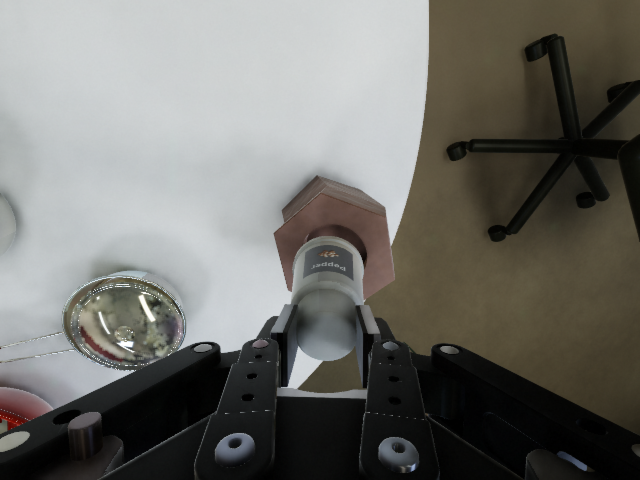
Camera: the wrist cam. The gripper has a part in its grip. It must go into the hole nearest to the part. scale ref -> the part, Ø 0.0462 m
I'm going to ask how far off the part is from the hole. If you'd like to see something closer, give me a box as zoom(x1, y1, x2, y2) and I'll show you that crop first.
zoom(220, 180, 440, 400)
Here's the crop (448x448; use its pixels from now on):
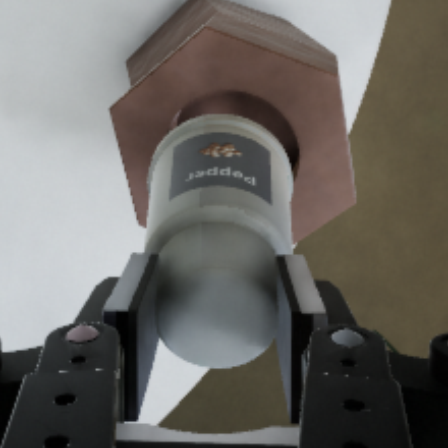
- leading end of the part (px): (220, 179)
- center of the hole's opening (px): (230, 155)
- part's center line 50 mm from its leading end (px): (217, 268)
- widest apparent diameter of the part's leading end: 142 px
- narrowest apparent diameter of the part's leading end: 127 px
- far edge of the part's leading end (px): (198, 237)
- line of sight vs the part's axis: 27°
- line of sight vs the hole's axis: 23°
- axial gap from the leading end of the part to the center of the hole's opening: 22 mm
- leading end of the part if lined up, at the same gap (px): (221, 180)
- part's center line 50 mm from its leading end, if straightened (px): (189, 259)
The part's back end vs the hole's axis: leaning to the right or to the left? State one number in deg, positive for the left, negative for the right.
-8
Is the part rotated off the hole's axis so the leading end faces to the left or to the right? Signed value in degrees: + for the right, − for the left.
-8
